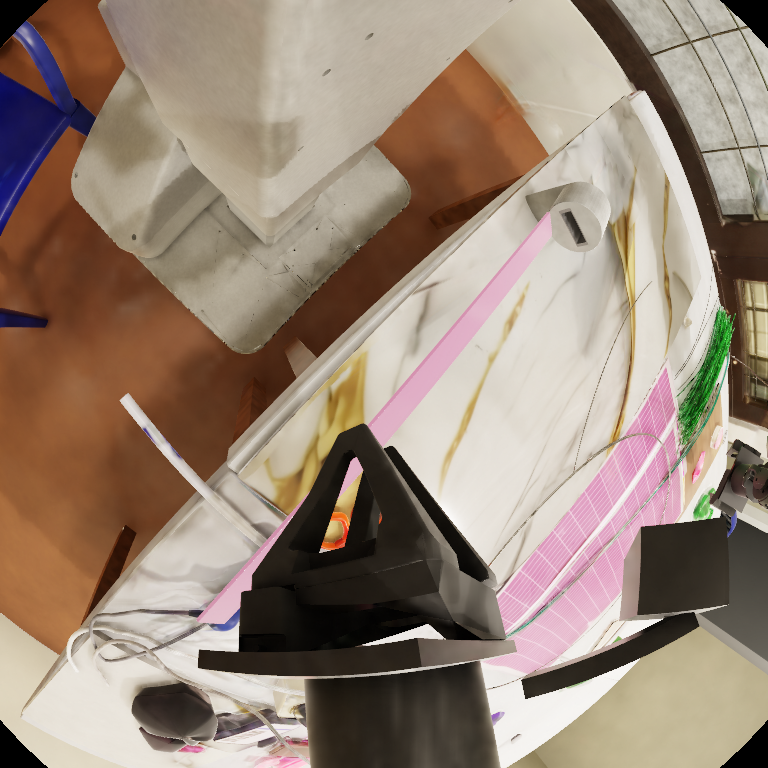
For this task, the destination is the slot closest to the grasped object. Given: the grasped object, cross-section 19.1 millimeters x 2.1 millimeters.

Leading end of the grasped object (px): (550, 223)
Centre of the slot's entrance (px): (573, 227)
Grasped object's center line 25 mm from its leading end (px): (535, 242)
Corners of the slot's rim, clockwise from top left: (560, 213), (570, 210), (586, 242), (576, 244)
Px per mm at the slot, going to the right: 1.5
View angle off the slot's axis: 34 degrees
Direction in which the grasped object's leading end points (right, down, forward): [0.64, -0.73, 0.23]
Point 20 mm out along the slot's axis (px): (566, 242)
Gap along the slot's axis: 5 mm
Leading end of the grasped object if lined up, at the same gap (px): (572, 231)
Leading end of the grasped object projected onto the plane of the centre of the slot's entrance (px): (552, 220)

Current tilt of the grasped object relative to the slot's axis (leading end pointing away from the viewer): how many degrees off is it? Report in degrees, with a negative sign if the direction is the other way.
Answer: -4

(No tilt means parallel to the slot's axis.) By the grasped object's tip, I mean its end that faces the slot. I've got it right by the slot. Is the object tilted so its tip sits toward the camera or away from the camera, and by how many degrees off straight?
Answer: Tip toward the camera, 4°

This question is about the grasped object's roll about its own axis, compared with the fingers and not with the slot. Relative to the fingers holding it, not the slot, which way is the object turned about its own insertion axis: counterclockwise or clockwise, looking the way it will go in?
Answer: Clockwise

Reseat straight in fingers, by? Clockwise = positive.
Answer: -11°

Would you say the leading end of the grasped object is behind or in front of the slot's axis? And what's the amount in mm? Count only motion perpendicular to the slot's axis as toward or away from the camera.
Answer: 4 mm behind

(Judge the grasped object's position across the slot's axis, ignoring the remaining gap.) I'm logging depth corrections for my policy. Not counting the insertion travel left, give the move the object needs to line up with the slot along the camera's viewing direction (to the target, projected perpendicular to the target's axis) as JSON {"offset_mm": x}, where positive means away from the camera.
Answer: {"offset_mm": -4}

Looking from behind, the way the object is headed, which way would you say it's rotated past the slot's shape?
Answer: Clockwise.

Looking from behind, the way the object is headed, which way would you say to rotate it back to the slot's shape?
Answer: Counterclockwise.

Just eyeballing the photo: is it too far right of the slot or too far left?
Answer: It's too far left.
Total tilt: 5 degrees
